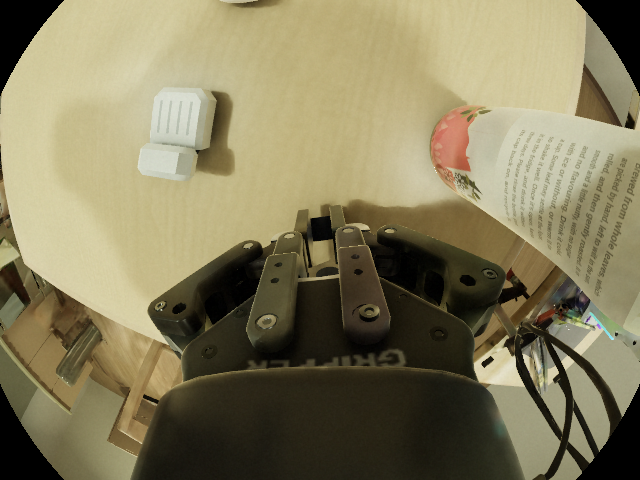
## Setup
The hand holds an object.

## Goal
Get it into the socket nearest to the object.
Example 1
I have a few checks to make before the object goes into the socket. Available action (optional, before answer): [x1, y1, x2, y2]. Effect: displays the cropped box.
[280, 210, 380, 310]
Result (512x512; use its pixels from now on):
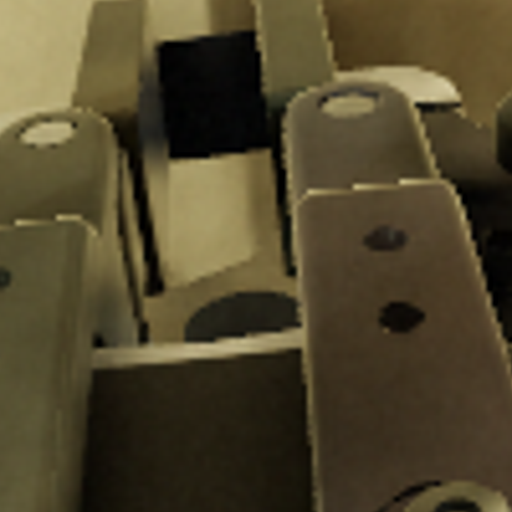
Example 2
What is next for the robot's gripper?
Swing the object's rear end 24.7° to the near side, pivoting on its leading end. Move the object 7.2 mm to the near side. Then slide it straight in.
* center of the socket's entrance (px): (247, 327)
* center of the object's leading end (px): (225, 152)
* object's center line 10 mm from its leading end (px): (215, 73)
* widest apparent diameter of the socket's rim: 128 px
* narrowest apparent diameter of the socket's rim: 75 px
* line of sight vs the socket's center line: 54.0°
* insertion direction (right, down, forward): [0.13, 0.88, 0.47]
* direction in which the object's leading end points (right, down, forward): [0.14, 0.99, 0.05]
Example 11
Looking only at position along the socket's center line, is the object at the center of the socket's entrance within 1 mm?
no
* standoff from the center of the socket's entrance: 22.0 mm
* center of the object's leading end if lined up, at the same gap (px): (227, 180)
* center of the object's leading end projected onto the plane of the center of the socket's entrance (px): (245, 295)
